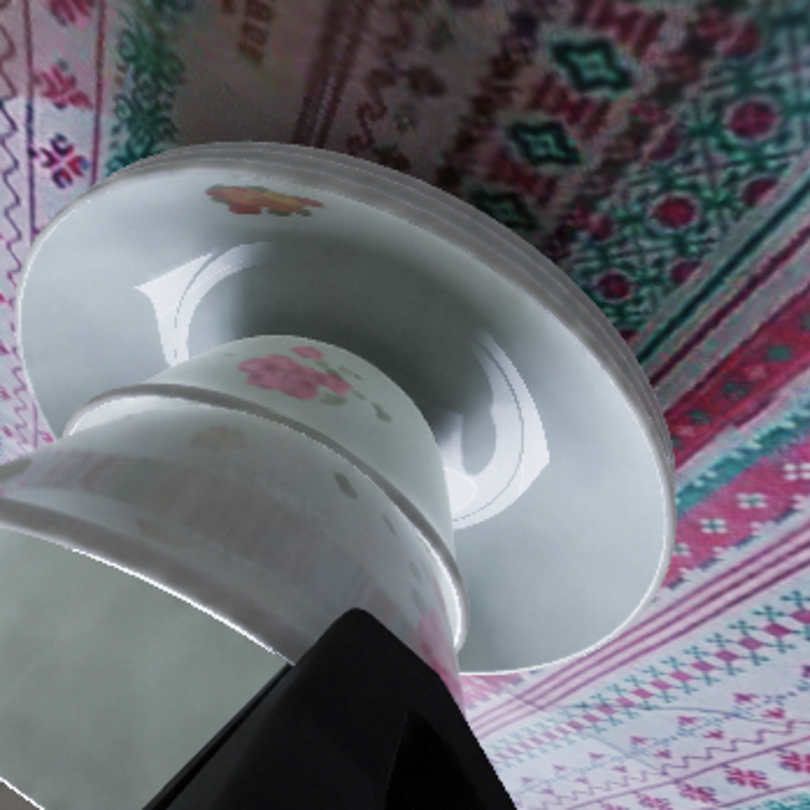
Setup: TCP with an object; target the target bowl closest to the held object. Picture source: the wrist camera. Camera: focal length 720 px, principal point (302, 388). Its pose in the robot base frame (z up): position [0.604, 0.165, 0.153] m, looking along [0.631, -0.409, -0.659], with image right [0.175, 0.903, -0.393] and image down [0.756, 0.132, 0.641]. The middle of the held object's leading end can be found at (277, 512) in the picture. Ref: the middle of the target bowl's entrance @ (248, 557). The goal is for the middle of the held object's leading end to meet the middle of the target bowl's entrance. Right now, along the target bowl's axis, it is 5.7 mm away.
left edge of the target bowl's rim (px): (69, 455)

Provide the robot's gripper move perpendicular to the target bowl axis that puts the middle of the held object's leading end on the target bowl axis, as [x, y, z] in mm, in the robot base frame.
[28.9, -17.3, 0.0]

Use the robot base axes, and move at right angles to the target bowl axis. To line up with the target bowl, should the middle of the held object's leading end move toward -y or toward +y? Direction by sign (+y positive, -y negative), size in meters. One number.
-0.0173
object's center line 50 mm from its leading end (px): (150, 741)

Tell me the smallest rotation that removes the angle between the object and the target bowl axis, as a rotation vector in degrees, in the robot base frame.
[2, 5, 0]
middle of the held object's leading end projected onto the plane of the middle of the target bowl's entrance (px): (289, 491)
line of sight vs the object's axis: 53 deg

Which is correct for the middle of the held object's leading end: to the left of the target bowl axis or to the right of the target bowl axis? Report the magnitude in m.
right, 0.0010 m

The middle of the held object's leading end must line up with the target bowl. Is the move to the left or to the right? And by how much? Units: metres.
left, 0.0010 m

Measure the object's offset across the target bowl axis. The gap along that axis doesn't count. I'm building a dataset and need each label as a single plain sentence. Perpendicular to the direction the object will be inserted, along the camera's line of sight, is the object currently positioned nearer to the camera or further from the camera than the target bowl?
It is positioned nearer to the camera.

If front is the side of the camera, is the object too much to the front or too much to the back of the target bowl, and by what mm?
Too much to the front, 33.7 mm.
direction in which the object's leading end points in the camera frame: [0.37, -0.58, 0.72]
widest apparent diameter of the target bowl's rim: 423 px
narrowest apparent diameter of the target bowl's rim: 208 px

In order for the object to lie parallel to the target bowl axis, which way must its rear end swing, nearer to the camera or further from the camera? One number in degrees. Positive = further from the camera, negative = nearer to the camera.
5

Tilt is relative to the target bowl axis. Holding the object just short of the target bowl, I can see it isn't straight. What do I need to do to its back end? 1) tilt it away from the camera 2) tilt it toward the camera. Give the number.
1
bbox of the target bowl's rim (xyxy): [70, 399, 451, 677]
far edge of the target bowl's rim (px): (208, 628)
